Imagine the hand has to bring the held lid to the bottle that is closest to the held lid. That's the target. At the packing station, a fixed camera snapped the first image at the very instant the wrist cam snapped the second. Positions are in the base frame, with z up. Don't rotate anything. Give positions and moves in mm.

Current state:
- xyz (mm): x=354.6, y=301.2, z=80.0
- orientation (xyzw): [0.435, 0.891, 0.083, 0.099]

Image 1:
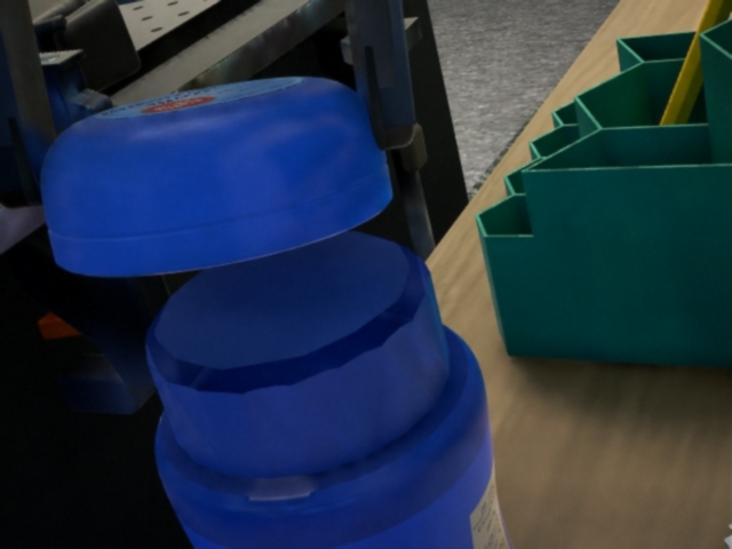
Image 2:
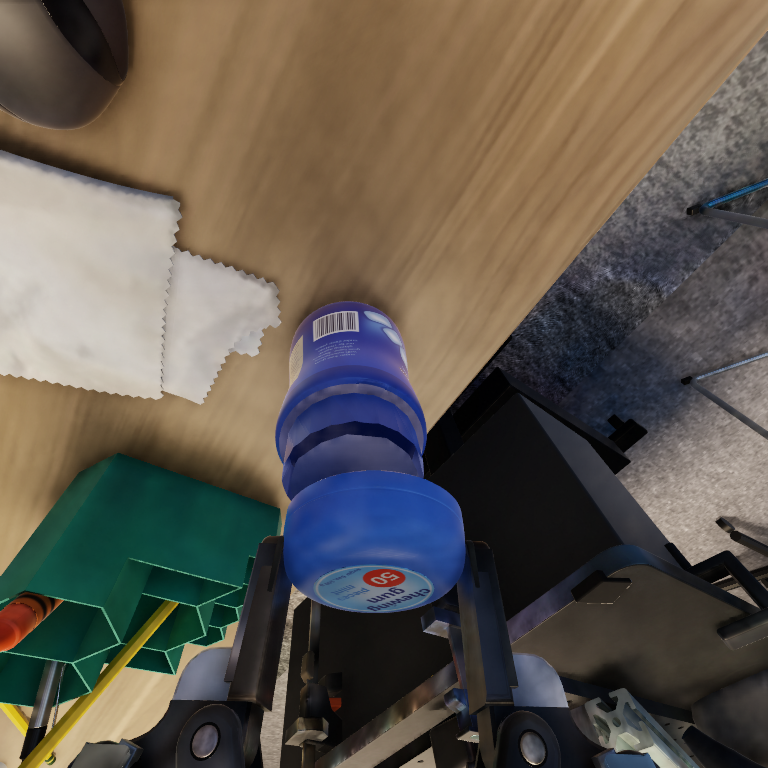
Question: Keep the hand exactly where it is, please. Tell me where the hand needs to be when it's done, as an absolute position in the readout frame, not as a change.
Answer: x=354.6, y=301.2, z=80.0
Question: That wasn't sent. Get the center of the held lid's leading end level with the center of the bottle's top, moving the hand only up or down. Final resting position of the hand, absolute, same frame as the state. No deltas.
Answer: x=354.6, y=301.2, z=67.9
